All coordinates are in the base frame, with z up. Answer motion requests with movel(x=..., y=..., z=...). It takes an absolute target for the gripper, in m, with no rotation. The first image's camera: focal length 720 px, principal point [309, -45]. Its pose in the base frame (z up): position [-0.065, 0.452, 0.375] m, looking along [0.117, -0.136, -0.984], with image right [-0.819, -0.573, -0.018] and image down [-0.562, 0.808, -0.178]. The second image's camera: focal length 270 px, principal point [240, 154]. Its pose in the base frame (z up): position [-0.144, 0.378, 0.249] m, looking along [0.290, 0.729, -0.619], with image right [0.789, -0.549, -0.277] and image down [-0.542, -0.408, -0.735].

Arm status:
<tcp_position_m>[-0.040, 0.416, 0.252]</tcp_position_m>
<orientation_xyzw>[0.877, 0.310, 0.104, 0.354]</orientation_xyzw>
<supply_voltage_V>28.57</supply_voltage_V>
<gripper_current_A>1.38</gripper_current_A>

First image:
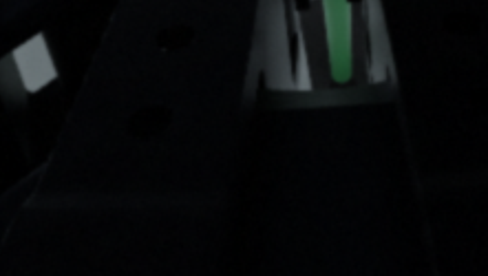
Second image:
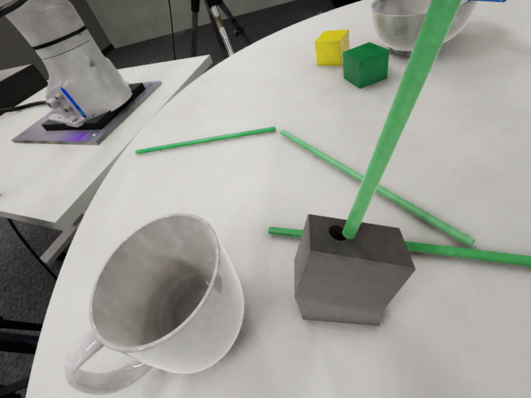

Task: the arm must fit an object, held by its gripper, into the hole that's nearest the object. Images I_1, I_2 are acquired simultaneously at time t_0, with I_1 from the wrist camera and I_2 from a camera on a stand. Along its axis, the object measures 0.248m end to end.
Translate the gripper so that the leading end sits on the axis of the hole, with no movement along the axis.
movel(x=-0.044, y=0.420, z=0.254)
